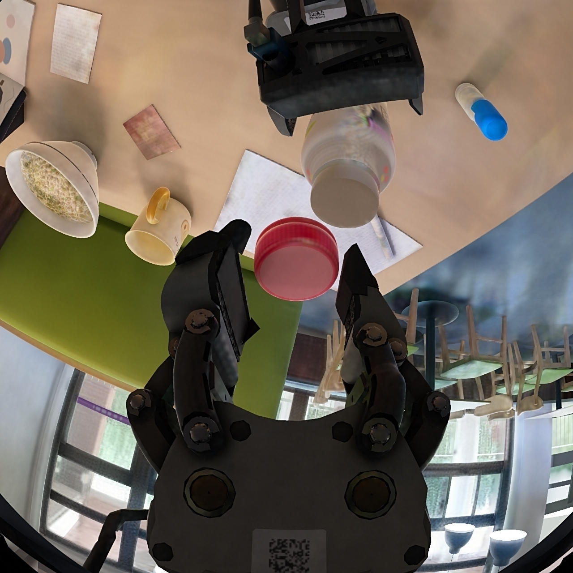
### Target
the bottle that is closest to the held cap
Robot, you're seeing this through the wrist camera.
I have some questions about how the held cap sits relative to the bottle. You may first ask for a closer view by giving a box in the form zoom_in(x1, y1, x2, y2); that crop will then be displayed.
zoom_in(180, 130, 410, 360)
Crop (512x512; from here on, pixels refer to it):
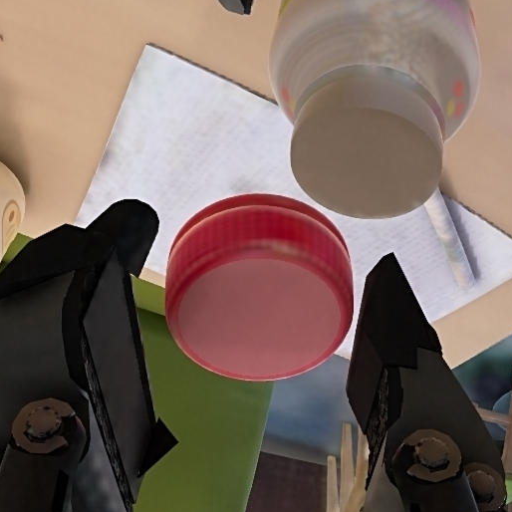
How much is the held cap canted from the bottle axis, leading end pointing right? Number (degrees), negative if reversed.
-10
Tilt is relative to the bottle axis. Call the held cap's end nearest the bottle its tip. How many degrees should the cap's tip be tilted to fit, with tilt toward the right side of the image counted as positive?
10°
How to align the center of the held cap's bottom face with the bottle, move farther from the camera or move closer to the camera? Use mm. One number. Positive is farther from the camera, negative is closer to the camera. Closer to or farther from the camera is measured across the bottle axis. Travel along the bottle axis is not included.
-9.3
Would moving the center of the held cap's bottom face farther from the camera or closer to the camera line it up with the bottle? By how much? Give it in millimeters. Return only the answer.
9.3 mm closer
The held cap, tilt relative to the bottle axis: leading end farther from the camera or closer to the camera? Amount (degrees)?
15 degrees farther
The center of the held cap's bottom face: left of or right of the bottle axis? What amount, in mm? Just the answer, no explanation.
20.7 mm left
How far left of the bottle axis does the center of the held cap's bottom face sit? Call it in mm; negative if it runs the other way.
20.7
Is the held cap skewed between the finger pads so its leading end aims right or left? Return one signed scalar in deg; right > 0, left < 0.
0
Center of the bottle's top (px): (365, 168)
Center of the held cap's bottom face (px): (259, 269)
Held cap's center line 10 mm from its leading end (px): (259, 298)
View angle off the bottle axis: 43 degrees
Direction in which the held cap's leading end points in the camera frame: [0.02, -0.72, 0.69]
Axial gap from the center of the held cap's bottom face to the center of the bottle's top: 29.2 mm
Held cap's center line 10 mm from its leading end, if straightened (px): (250, 305)
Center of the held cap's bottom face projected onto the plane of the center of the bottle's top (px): (279, 180)
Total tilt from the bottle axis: 17 degrees
